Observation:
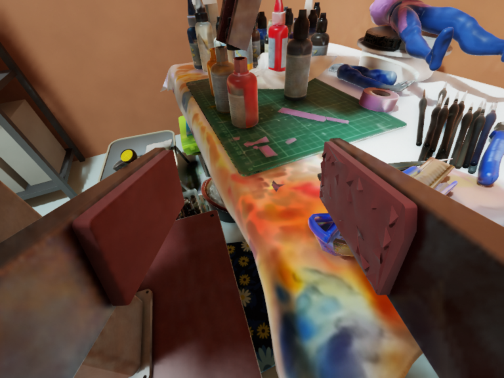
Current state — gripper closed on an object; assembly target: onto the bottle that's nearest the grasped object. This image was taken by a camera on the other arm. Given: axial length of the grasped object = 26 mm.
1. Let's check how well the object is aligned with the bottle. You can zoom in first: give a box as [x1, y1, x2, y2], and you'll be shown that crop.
[200, 0, 300, 100]
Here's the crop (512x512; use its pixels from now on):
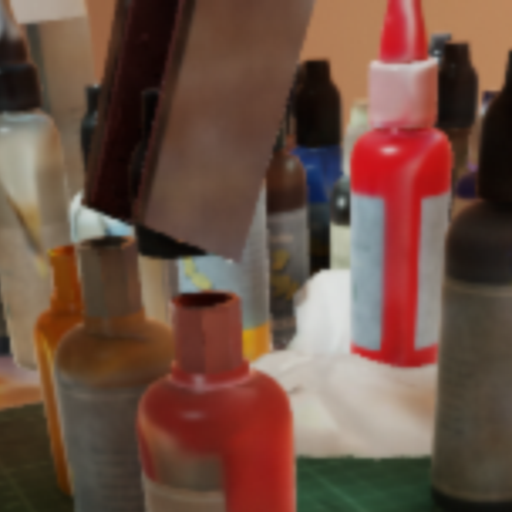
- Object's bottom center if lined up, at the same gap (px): (202, 256)
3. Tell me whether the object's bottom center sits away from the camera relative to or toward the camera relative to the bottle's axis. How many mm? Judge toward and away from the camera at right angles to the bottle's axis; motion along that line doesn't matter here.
Unclear from this view: somewhere between 2.0 mm toward and 9.0 mm away. A closer look or another angle would help.
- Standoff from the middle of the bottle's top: 7.8 mm
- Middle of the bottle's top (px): (205, 299)
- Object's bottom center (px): (182, 249)
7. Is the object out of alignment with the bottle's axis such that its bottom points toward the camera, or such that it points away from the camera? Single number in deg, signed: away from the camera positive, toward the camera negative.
-1.7
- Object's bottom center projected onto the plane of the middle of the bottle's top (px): (186, 292)
